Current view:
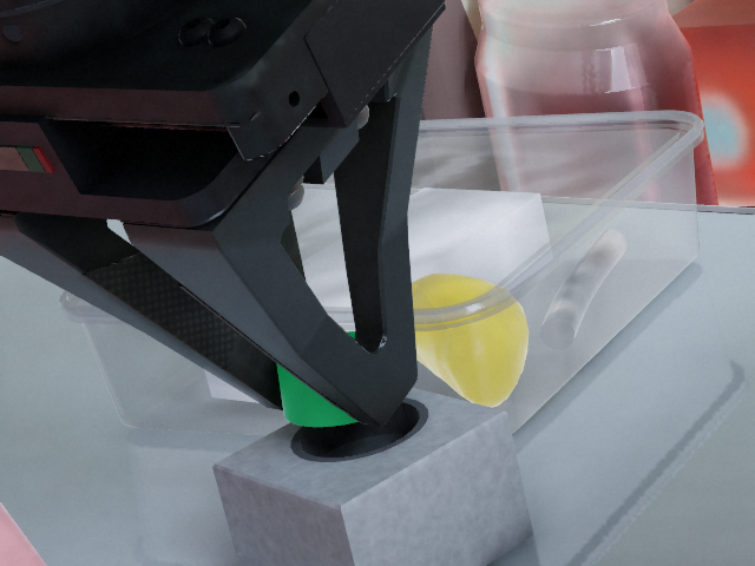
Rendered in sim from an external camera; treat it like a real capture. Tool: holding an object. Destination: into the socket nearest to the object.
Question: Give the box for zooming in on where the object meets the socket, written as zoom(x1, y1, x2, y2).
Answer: zoom(200, 250, 490, 540)
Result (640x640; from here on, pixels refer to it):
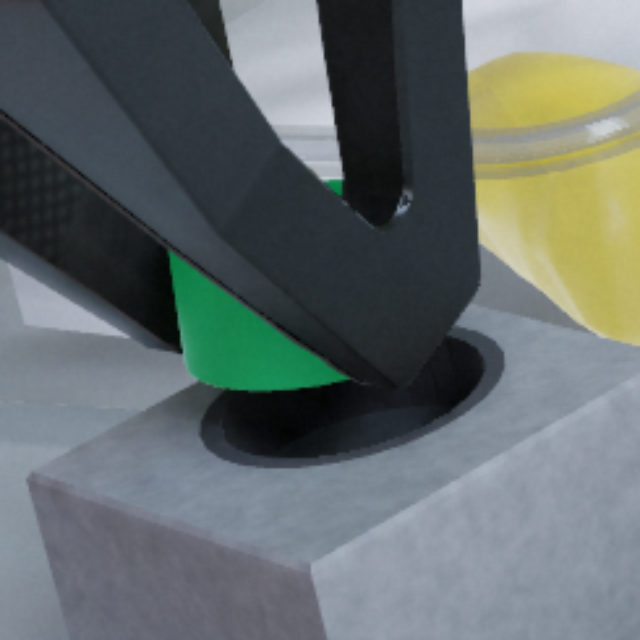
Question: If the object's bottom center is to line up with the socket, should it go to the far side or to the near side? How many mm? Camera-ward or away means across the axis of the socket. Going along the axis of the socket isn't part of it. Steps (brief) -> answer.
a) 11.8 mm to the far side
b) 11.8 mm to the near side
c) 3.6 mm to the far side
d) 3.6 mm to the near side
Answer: Bottom at (307, 348), socket at (352, 394)
Gap along the axis ≈ 3.7 mm
Pushed straight in, it lands at (316, 386)
Its miss has a component of 16.3 px to the far side
Scale that way ≈ 4.57 px/mm
Offset = 16.3 / 4.57 = 3.6 mm
Answer: d
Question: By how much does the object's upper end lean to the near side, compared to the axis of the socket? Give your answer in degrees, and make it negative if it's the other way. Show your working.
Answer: Bottom at (307, 348)
10 mm back along its center line: (292, 239)
If it were straight, that would be at (281, 244)
The difference has a component of 2.9 px to the far side
At about 4.23 px/mm, that's 2.9 / 4.23 = 0.7 mm
Its upper end leans asin(0.7 / 10) = 4° that way, so its bottom points to the near side
Answer: -4
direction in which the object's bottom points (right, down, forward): [0.12, 0.96, 0.27]
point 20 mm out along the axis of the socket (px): (301, 183)
